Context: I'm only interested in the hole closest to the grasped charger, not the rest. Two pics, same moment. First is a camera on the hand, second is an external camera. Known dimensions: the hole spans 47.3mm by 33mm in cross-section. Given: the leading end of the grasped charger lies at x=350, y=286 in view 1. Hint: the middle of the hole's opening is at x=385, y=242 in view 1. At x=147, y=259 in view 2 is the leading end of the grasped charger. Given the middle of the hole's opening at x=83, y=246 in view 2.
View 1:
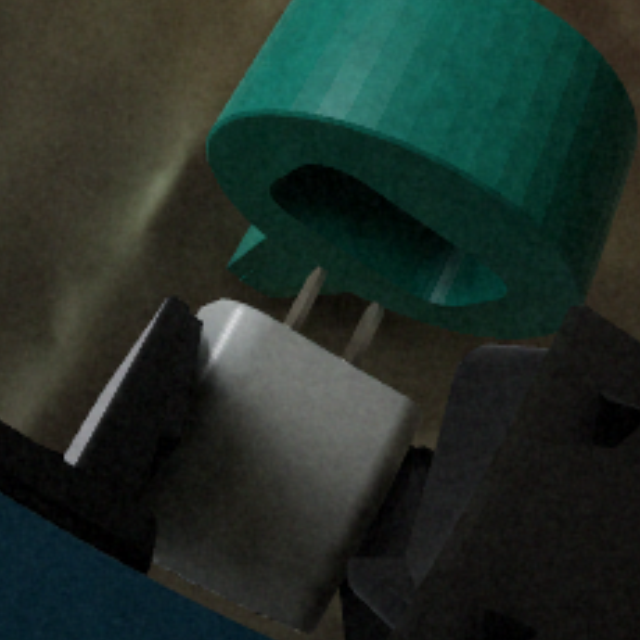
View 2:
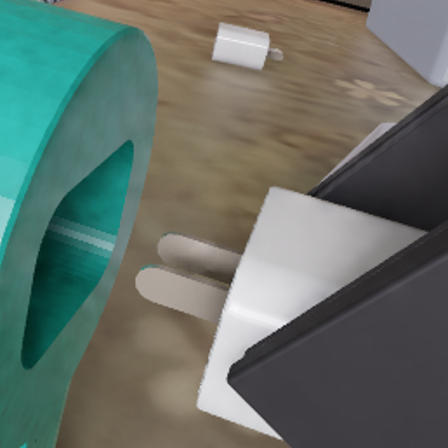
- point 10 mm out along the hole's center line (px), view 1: x=363, y=286
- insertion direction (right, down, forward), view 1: [0.47, -0.78, 0.42]
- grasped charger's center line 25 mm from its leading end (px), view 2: x=290, y=306
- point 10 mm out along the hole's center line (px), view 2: x=135, y=264
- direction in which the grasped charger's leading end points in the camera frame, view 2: [-0.93, -0.30, 0.19]
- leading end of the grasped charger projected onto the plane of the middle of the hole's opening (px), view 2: x=79, y=236
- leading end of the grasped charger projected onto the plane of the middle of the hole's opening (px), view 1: x=379, y=228
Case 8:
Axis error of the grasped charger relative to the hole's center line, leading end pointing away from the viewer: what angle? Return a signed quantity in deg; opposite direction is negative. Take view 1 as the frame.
0
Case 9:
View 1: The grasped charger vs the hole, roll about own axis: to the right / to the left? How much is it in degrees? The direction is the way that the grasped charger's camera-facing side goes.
left, 2 degrees
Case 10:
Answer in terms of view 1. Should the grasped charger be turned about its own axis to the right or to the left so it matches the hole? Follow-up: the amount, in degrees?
right, 2 degrees
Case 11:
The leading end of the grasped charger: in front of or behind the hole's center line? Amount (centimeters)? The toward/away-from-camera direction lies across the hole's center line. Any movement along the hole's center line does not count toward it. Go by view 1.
in front, 0.50 cm
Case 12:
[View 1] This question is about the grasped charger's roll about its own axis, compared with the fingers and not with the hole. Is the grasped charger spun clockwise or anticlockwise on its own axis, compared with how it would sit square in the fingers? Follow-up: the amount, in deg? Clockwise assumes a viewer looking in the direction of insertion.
clockwise, 1 degree
